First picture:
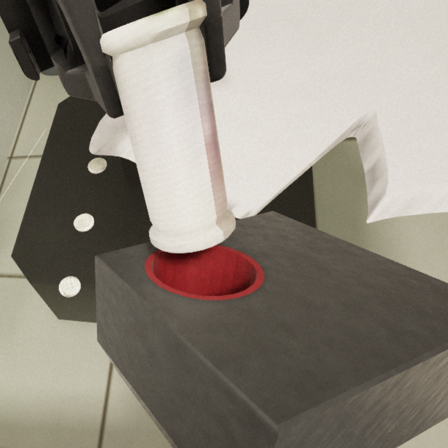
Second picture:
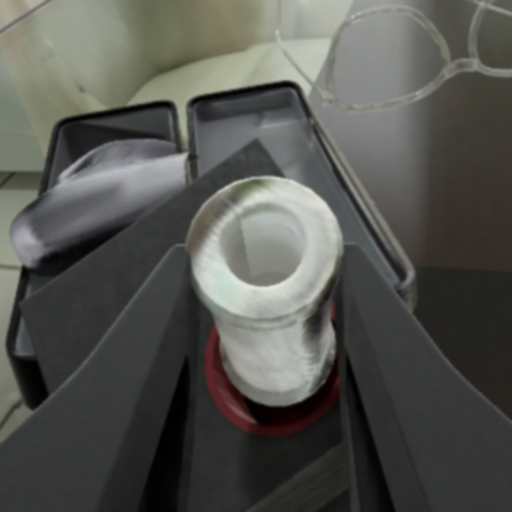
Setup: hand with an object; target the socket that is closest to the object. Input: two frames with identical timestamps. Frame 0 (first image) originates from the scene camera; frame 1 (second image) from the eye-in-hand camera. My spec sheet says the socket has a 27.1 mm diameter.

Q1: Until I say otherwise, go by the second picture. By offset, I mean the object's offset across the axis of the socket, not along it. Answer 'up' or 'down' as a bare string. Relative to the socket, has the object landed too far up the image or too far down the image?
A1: down
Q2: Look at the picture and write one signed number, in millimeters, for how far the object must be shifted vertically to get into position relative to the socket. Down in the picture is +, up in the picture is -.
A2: -2 mm
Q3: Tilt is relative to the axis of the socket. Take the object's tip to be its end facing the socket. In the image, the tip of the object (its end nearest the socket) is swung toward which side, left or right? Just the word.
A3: left
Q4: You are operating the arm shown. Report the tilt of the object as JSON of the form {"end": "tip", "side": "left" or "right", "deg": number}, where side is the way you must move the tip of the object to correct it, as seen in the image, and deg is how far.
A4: {"end": "tip", "side": "right", "deg": 15}
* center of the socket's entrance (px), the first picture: (202, 267)
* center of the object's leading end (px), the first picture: (192, 234)
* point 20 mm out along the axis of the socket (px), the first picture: (211, 196)
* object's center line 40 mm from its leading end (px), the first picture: (161, 67)
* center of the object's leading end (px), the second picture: (278, 346)
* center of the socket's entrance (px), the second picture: (275, 353)
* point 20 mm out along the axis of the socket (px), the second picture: (241, 323)
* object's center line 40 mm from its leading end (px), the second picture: (264, 271)
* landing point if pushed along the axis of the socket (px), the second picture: (292, 359)
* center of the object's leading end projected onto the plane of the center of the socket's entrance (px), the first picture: (188, 265)
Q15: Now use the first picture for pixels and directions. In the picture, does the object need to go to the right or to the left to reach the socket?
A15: It needs to go to the right.
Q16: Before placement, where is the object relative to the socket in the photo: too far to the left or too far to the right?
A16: It's too far to the left.
